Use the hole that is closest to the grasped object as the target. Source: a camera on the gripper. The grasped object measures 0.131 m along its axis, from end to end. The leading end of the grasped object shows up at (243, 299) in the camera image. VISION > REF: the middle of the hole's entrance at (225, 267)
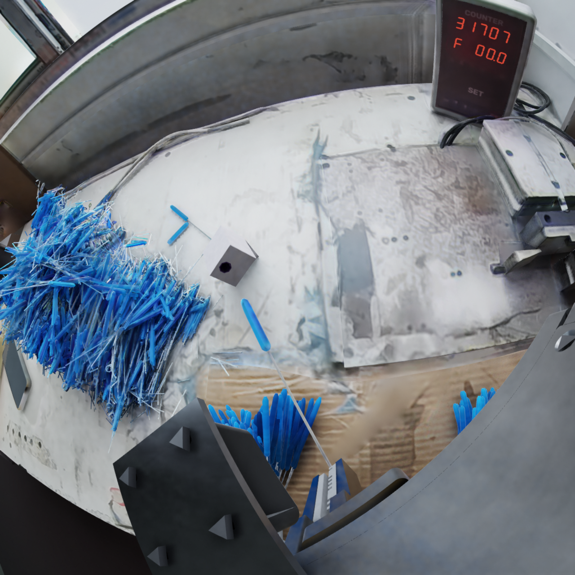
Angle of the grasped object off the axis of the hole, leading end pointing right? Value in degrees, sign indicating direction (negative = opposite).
-1

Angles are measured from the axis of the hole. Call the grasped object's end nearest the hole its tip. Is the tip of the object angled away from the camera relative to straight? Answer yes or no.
no

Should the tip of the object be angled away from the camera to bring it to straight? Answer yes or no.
yes

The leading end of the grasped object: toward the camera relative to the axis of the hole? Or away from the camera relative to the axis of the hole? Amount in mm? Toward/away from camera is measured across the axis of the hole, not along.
4.6 mm away

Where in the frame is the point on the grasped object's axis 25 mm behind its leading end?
(256, 326)

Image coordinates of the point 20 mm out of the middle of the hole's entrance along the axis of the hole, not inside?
(230, 280)

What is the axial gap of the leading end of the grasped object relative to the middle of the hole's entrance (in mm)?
40.2

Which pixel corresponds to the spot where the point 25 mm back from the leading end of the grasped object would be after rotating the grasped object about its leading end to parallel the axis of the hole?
(253, 323)

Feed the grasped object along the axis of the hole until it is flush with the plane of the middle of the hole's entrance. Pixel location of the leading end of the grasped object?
(230, 270)
